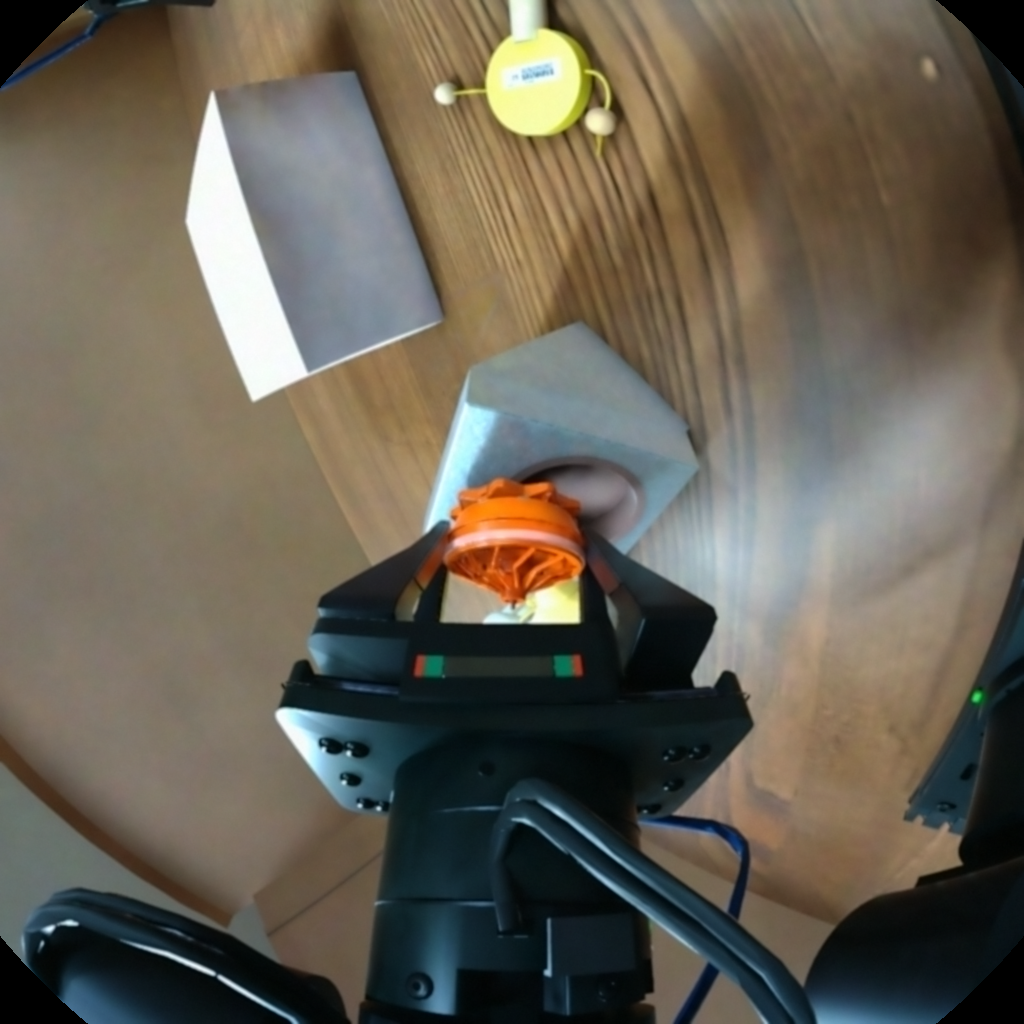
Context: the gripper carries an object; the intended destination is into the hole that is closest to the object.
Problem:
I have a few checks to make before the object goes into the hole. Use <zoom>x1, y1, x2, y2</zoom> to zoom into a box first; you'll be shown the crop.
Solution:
<zoom>250, 320, 660, 730</zoom>
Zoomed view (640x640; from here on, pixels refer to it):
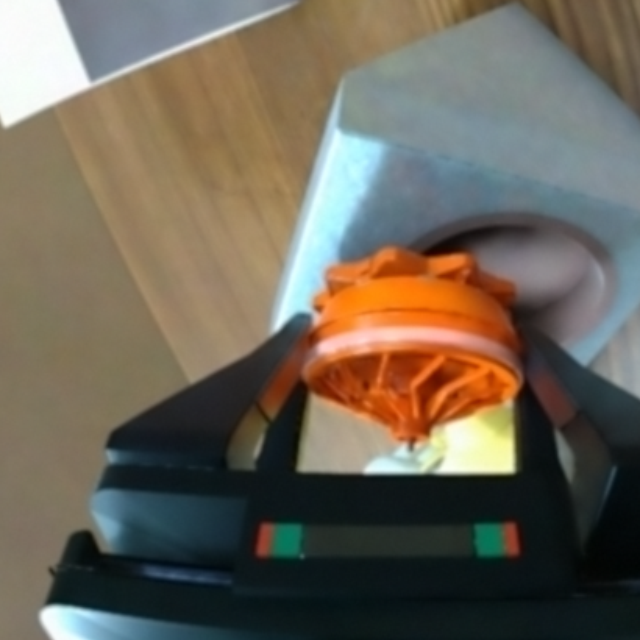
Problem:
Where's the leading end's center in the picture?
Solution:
(414, 298)
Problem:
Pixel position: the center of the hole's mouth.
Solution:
(500, 299)
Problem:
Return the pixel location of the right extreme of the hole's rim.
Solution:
(602, 293)
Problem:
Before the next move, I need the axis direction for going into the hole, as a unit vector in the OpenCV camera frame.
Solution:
[0.00, -0.77, 0.64]
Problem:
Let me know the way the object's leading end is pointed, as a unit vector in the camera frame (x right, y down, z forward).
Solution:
[0.03, -0.90, 0.44]
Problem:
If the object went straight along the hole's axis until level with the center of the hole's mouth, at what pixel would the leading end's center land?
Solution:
(414, 273)
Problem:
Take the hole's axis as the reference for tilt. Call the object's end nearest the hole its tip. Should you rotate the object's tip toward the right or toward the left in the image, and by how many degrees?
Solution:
Toward the left, 3°
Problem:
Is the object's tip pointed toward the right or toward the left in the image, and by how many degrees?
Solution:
Toward the right, 3°
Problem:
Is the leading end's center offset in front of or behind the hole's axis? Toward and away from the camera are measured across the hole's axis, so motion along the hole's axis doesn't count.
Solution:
In front
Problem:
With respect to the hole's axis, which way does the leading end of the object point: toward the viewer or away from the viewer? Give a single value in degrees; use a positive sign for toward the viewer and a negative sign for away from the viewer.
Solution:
14
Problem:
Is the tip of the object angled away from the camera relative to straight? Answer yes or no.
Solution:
no
